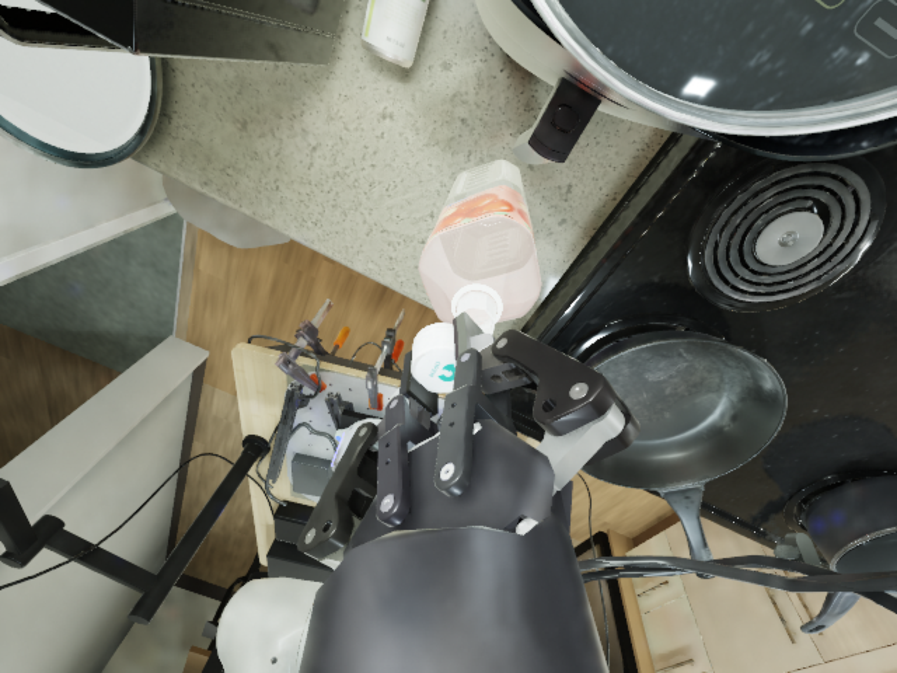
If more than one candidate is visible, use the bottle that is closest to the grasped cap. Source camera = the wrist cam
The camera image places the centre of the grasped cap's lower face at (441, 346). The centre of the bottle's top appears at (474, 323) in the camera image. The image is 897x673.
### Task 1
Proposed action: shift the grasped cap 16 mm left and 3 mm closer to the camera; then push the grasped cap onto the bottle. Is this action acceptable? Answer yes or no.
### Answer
No. That move goes the wrong way. Swing the grasped cap's back end 7.8 deg left and 2.3 deg farther from the camera, pivoting on its leading end. Shift the grasped cap 16 mm right and 3 mm closer to the camera. Then guide it straight on.

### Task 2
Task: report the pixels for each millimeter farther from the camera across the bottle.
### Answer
1.4

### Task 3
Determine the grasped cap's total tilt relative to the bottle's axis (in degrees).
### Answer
8.1
